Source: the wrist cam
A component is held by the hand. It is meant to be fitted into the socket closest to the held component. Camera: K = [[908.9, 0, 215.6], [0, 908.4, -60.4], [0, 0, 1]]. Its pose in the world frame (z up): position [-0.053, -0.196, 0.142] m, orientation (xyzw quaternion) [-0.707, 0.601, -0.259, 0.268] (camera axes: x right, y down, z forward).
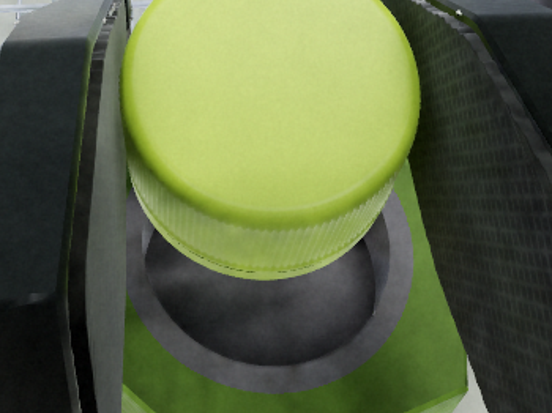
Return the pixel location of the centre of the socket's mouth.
(266,236)
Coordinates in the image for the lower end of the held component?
(259,143)
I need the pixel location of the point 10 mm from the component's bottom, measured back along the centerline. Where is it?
(265,107)
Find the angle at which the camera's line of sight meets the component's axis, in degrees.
21
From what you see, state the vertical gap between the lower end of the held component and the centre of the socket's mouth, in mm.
21.3
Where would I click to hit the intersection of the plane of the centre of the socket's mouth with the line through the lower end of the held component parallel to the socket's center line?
(246,231)
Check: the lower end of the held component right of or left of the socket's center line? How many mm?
2.6 mm left
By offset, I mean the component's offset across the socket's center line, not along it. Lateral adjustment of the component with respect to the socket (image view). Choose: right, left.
Right
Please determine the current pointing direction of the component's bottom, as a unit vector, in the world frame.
[0.17, 0.00, -0.98]
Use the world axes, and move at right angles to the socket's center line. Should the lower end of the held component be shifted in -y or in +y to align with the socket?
-y
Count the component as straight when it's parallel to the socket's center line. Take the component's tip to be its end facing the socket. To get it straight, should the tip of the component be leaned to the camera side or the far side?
Lean it 10° to the camera side.
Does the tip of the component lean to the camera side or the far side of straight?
It leans to the far side, by 10°.
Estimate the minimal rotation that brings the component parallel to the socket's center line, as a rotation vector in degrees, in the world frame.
[0, 10, 0]
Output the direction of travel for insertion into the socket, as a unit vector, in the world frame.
[0.00, 0.00, -1.00]
